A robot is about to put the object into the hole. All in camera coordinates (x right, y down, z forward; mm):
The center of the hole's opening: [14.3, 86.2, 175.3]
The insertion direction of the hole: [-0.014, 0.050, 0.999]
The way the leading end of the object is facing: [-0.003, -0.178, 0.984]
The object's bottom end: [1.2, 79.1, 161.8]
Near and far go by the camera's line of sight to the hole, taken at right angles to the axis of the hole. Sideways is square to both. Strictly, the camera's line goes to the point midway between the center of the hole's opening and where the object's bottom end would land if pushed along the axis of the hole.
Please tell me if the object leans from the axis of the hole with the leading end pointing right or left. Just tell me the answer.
Right
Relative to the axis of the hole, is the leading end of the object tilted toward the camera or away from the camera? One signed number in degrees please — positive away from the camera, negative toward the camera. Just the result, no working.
-13
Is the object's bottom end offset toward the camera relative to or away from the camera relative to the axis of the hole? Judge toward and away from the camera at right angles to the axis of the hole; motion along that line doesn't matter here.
Toward
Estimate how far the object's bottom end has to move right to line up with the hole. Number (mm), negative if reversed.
12.3
